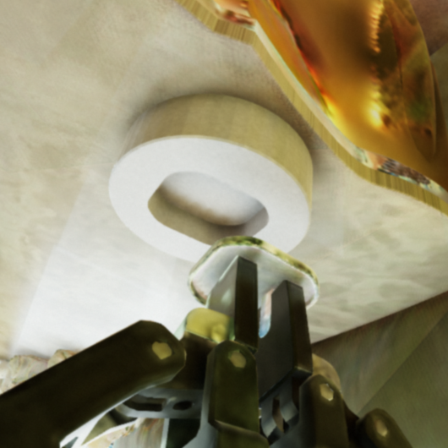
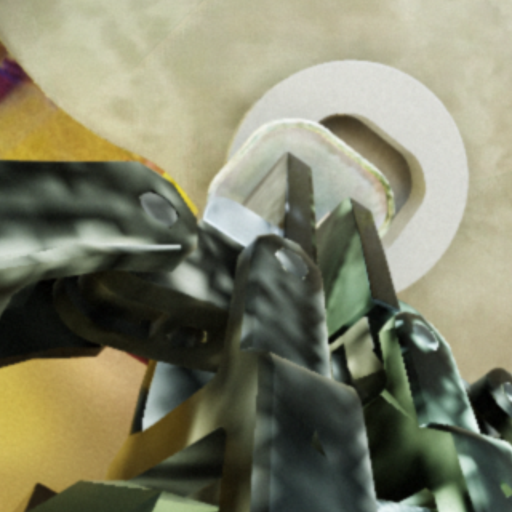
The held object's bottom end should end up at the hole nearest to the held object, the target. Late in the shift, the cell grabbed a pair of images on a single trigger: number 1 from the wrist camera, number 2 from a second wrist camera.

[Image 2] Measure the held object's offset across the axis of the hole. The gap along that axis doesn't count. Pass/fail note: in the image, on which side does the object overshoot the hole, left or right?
Left
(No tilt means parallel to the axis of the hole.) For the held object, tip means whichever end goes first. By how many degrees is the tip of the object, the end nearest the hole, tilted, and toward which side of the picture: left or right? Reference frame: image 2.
3° to the right
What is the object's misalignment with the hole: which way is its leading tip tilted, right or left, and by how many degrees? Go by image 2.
Right, 3 degrees
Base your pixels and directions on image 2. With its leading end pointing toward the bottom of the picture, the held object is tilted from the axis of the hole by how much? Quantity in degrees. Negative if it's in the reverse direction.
-13
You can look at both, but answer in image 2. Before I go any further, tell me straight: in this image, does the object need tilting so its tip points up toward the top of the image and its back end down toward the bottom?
No
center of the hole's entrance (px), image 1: (207, 213)
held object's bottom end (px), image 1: (253, 283)
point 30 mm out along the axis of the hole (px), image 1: (192, 282)
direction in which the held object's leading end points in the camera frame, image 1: [0.10, -0.63, 0.77]
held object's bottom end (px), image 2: (301, 205)
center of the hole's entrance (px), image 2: (354, 187)
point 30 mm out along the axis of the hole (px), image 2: (388, 203)
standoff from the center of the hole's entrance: 28.5 mm
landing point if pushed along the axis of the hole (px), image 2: (285, 188)
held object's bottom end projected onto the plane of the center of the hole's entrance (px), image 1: (262, 215)
